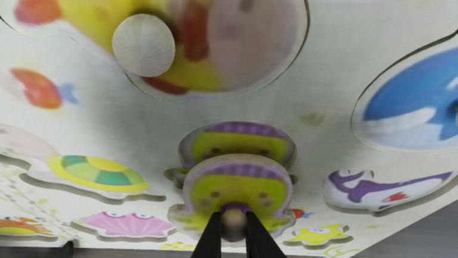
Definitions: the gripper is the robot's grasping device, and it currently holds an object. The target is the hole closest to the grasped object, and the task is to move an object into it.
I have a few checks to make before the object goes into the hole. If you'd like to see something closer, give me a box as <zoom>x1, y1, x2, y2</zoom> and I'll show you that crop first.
<zoom>110, 38, 330, 258</zoom>
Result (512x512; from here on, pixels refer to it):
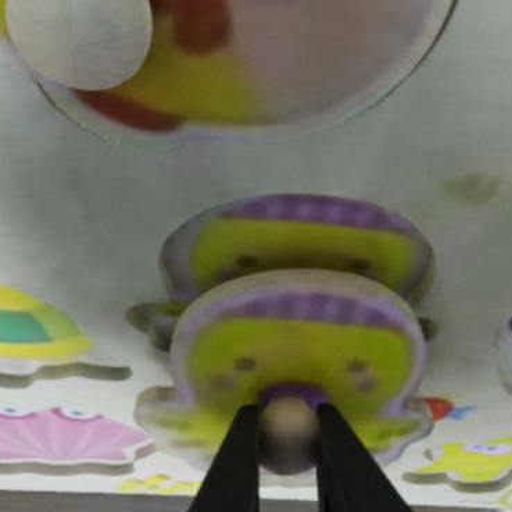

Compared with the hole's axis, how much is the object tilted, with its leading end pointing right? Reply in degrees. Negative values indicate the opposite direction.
-1

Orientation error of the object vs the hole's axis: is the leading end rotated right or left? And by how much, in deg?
left, 1°

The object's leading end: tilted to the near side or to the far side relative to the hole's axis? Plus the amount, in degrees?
far side, 13°

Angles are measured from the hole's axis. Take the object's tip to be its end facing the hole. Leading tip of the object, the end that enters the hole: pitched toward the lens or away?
Away

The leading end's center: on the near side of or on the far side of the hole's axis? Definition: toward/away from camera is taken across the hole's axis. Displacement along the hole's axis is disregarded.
far side
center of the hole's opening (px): (290, 307)
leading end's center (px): (290, 387)
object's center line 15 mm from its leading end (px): (294, 458)
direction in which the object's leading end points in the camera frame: [-0.03, -0.57, 0.82]
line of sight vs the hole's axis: 58°
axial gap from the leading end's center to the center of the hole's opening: 9.4 mm
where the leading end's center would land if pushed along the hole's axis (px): (288, 344)
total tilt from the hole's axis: 14°
